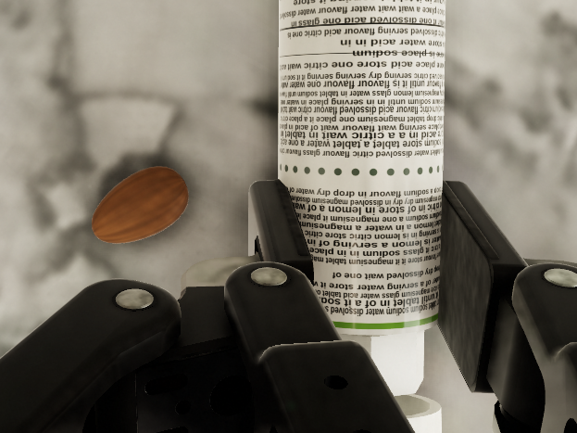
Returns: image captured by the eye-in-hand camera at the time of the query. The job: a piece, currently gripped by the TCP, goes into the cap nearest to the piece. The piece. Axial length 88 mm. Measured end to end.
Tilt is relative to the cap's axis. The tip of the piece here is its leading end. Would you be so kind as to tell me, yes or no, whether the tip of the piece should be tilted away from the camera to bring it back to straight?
No

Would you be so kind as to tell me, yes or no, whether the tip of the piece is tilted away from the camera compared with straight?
Yes

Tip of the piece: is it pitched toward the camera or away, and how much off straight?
Away, 7°
